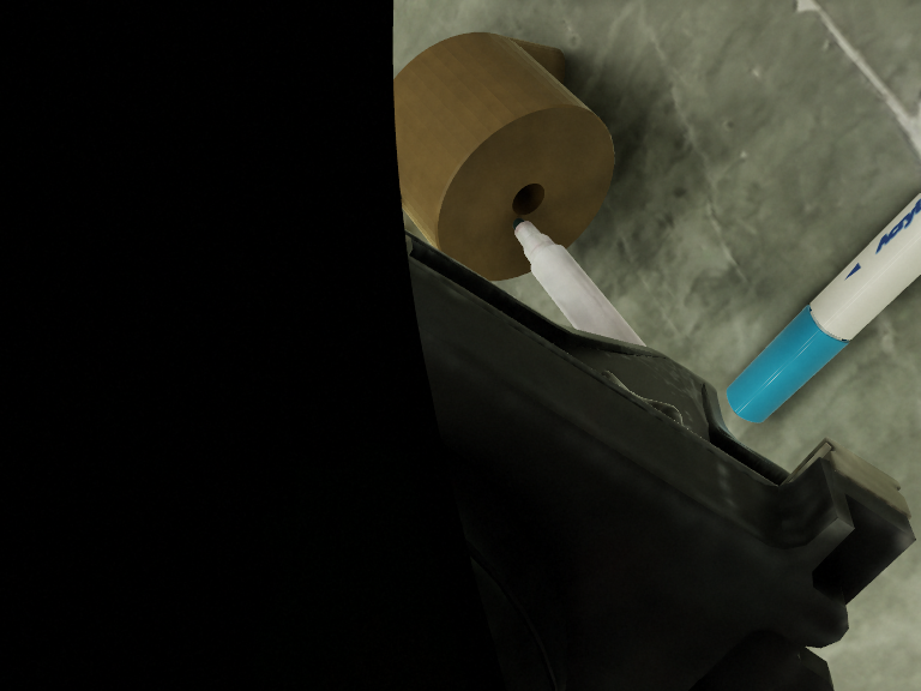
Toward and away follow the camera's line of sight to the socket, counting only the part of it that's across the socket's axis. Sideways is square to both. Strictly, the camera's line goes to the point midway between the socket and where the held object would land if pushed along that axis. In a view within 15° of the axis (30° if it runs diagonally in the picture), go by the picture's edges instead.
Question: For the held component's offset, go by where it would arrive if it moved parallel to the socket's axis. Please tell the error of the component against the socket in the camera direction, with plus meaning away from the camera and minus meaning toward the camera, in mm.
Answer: +2.1 mm
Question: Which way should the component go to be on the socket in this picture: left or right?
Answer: right
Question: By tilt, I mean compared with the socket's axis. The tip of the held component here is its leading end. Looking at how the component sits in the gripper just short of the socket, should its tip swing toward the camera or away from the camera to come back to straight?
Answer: Its tip should swing 2° toward the camera.
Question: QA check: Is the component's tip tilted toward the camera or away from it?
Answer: The tip is tilted 2° away from the camera.
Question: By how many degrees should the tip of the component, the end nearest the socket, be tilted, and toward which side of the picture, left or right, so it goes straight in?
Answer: 2° to the left
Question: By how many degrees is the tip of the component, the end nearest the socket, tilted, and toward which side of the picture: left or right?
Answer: 2° to the right
